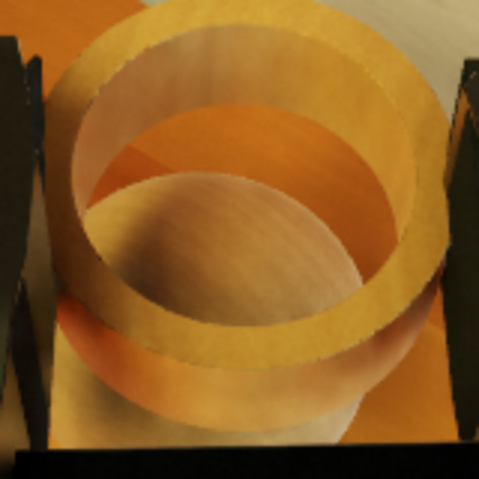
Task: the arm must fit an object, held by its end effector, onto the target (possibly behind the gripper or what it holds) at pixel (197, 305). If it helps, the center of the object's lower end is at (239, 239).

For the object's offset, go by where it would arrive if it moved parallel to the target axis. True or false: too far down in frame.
False
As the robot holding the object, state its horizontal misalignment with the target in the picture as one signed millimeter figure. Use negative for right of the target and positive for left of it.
-4.1 mm
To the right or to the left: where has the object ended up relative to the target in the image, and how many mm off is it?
To the right, 4.1 mm
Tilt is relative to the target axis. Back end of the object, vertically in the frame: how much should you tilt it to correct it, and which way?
13.4°, down
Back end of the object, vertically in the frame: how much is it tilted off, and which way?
13.4°, up
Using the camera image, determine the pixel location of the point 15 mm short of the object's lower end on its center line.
(243, 168)
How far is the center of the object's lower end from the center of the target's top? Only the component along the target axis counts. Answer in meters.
Can't tell exactly from nearly end-on: roughly 0.0000 to 0.0190 m. A side view would settle it.
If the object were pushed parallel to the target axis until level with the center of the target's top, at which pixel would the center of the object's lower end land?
(234, 271)
